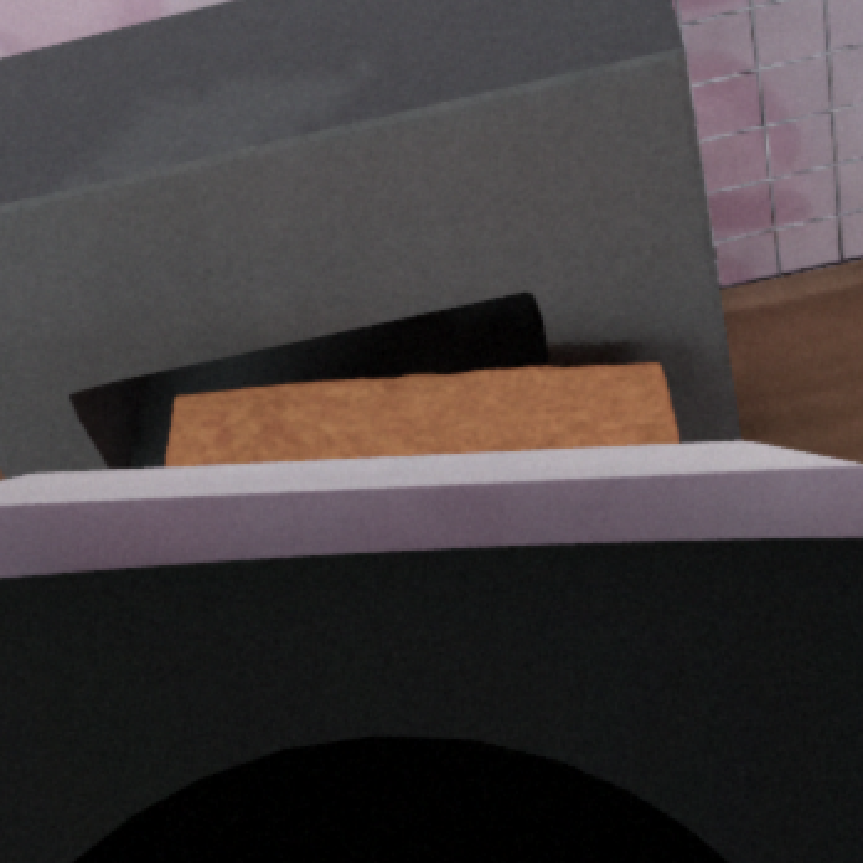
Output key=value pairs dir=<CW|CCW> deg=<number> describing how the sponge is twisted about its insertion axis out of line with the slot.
dir=CW deg=12
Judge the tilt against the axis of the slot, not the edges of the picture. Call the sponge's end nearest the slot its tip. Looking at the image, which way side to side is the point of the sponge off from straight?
Left
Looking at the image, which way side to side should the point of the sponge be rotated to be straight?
Right
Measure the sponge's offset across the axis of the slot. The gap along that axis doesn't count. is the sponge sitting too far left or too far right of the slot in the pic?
too far right
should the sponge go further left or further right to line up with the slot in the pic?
further left
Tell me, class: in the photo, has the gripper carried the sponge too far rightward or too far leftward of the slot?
It has carried it too far rightward.
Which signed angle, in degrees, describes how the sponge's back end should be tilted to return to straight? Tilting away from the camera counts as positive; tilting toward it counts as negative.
-4°
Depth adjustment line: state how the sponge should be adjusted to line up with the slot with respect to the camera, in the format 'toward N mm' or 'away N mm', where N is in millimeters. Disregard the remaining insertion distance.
away 8.2 mm
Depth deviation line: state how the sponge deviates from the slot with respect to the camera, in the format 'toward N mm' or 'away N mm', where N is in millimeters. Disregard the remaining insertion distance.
toward 8.2 mm
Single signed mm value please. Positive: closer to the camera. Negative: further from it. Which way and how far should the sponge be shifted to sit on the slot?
-8.2
